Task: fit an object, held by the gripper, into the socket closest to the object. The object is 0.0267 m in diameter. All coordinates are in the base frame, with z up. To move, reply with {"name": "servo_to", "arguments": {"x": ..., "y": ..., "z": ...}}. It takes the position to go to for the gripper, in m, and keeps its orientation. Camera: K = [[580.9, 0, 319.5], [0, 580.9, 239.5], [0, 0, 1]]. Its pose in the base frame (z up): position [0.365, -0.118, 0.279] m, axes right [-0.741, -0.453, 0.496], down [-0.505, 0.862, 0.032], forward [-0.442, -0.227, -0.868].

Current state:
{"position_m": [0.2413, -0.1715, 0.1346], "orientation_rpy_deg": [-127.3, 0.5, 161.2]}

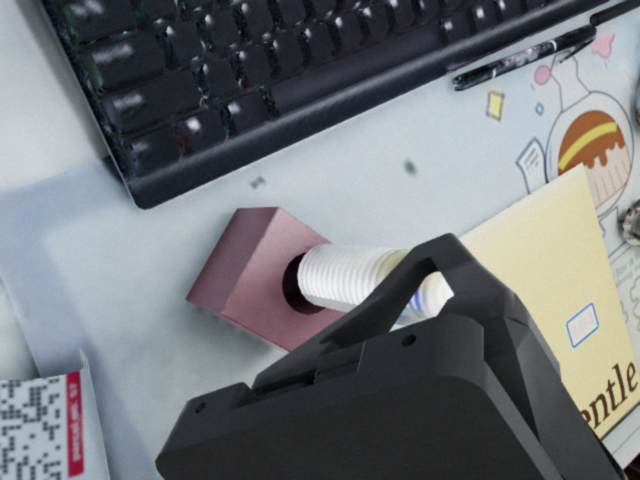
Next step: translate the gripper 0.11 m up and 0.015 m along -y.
{"name": "servo_to", "arguments": {"x": 0.2413, "y": -0.1865, "z": 0.2446}}
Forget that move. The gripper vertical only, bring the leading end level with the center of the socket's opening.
{"name": "servo_to", "arguments": {"x": 0.2413, "y": -0.1715, "z": 0.1289}}
